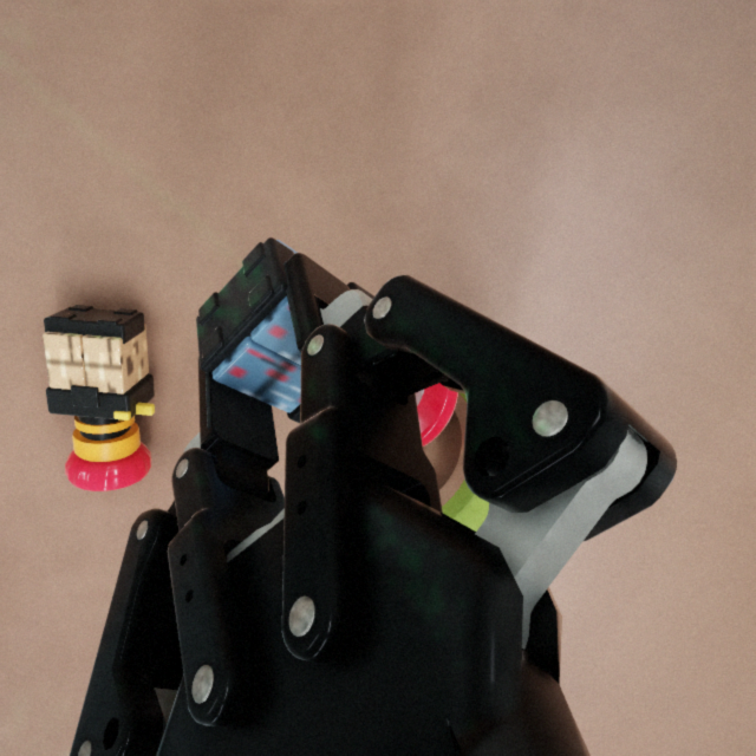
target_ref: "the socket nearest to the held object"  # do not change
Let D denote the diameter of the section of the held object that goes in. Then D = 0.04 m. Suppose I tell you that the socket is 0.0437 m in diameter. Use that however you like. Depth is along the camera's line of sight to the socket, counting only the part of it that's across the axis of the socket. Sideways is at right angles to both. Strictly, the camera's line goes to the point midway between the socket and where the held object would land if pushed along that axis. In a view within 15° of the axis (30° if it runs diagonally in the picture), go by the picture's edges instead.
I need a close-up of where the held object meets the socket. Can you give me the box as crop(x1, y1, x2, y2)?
crop(130, 240, 550, 660)
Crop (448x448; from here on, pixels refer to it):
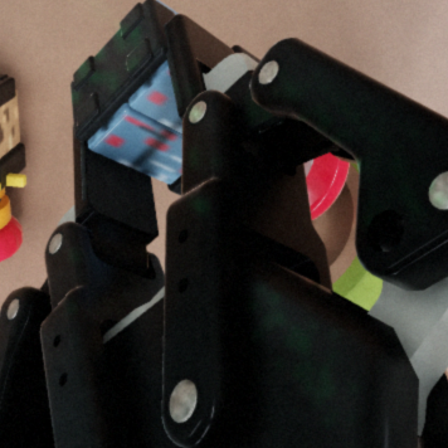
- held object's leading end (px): (307, 173)
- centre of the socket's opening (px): (298, 221)
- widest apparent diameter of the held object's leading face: 111 px
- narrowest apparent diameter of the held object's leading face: 78 px
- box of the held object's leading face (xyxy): [266, 122, 352, 226]
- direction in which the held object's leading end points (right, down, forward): [0.67, 0.37, 0.64]
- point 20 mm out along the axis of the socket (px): (264, 203)
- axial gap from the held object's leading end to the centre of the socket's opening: 9.4 mm
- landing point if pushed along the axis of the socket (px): (321, 182)
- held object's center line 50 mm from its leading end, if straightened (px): (213, 111)

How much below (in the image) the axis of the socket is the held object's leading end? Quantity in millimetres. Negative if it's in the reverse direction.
-15.9

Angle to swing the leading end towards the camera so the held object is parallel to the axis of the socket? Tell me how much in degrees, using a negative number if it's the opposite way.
-6

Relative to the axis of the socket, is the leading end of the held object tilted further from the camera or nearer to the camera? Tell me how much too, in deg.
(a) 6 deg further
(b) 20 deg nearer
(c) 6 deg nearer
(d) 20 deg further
c
